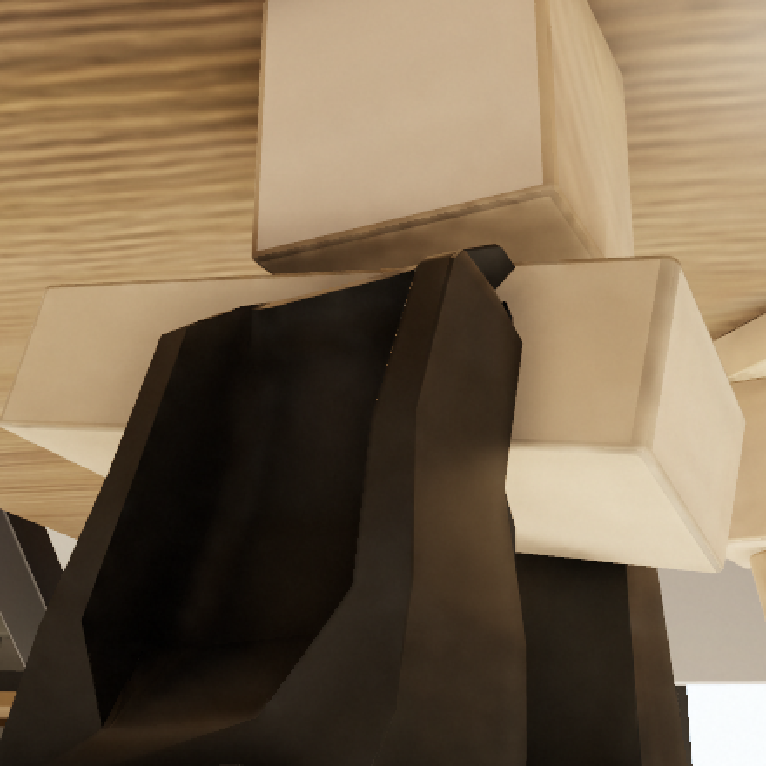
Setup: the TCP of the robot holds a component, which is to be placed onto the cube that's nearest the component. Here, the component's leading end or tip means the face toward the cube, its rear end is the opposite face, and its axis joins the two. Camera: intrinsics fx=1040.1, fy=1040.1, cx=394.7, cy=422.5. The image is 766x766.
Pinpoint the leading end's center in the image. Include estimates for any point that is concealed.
[384, 349]

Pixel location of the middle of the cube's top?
[454, 290]

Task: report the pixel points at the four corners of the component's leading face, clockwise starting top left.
[42, 283], [676, 251], [755, 420], [220, 403]

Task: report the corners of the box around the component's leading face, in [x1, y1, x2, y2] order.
[42, 251, 755, 420]

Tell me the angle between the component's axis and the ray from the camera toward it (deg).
67.7

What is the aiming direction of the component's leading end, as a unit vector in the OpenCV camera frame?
[0.22, -0.92, 0.32]

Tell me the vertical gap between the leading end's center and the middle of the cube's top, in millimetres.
9

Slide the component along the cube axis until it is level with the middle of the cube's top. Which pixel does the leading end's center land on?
[385, 262]

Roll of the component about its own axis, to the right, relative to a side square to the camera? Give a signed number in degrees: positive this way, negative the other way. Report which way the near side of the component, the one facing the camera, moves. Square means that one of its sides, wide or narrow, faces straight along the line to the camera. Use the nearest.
-34.1

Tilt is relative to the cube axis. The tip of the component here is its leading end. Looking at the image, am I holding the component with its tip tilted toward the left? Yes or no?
No

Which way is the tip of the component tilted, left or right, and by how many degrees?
Right, 12.5 degrees

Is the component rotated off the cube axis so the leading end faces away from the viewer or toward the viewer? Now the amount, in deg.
2.0 degrees away

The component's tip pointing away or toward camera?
away

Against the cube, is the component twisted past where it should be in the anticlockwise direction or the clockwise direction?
anticlockwise

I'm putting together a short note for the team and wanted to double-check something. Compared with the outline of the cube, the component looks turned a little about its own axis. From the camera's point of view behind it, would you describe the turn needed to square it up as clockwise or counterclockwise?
Clockwise

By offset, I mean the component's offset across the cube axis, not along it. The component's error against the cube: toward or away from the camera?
Toward

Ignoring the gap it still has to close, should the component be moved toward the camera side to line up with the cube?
No
